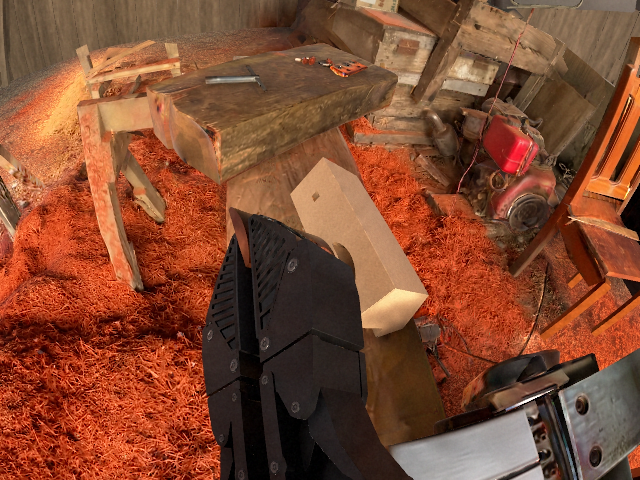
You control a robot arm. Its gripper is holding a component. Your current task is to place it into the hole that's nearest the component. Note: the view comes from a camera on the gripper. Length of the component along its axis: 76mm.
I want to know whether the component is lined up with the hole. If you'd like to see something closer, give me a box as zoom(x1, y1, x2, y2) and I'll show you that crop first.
zoom(170, 120, 420, 370)
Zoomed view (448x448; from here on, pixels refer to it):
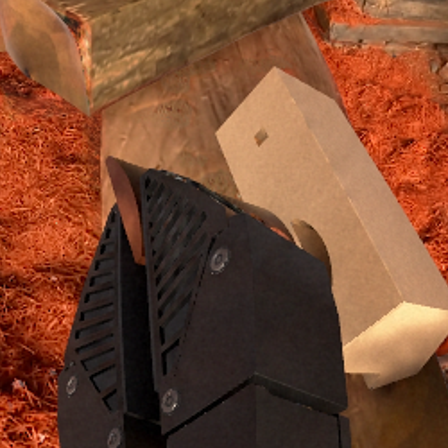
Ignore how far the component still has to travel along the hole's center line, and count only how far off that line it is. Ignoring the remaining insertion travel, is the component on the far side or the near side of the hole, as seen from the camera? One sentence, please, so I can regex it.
It is on the near side.
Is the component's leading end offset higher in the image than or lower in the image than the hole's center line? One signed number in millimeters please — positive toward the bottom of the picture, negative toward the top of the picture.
0.6
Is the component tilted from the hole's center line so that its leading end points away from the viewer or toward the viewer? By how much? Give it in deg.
Away, 9°
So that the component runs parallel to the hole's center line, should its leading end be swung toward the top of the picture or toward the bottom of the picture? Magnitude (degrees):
0°
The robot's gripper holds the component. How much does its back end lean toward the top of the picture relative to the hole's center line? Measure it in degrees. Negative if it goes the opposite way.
0
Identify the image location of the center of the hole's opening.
[315, 250]
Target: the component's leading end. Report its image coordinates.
[288, 244]
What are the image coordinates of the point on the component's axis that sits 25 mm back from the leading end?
[244, 232]
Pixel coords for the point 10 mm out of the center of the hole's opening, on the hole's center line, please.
[298, 245]
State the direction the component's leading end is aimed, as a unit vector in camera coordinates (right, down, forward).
[0.59, 0.19, 0.78]
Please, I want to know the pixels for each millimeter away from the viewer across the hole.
1.9
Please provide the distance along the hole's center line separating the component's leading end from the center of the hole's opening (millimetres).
26.0 mm
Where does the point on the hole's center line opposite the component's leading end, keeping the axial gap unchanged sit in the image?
[269, 237]
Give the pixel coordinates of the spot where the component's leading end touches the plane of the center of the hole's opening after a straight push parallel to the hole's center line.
[333, 257]
